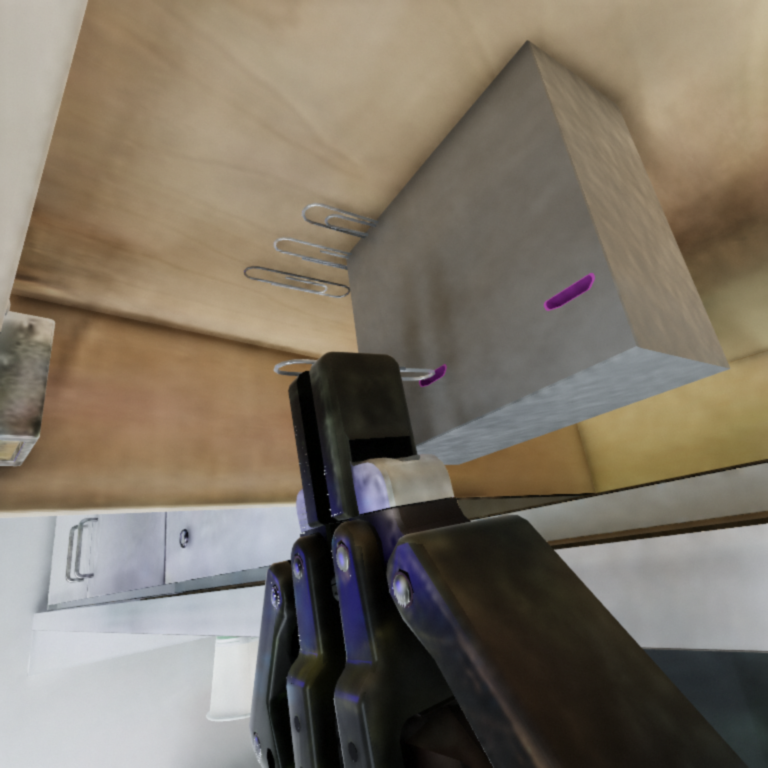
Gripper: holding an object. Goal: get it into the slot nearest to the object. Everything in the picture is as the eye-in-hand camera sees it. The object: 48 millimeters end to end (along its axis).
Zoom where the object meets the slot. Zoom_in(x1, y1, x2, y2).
zoom_in(400, 330, 500, 430)
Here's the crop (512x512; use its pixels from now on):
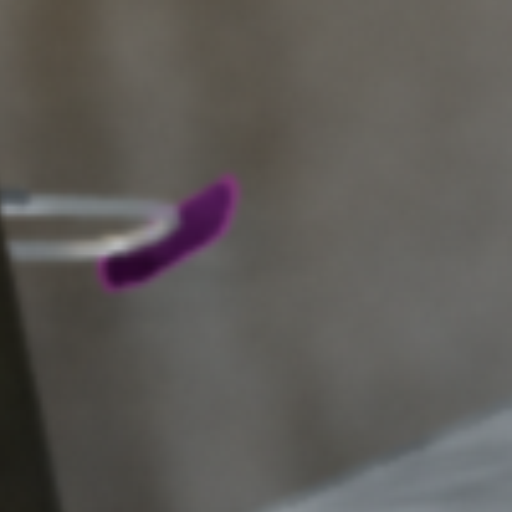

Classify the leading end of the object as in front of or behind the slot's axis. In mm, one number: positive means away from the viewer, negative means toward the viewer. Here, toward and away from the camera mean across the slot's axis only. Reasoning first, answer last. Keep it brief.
Leading end at (161, 233), slot at (167, 241)
Gap along the axis ≈ 0.8 mm
Pushed straight in, it lands at (172, 235)
Its miss has a component of 4.9 px toward the viewer
Scale that way ≈ 11.06 px/mm
Offset = 4.9 / 11.06 = 0.4 mm
Answer: -0.4
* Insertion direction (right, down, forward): [0.83, 0.08, 0.55]
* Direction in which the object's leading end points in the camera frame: [0.83, 0.02, 0.56]
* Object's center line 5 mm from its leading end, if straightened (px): (91, 225)
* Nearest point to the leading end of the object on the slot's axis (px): (155, 239)
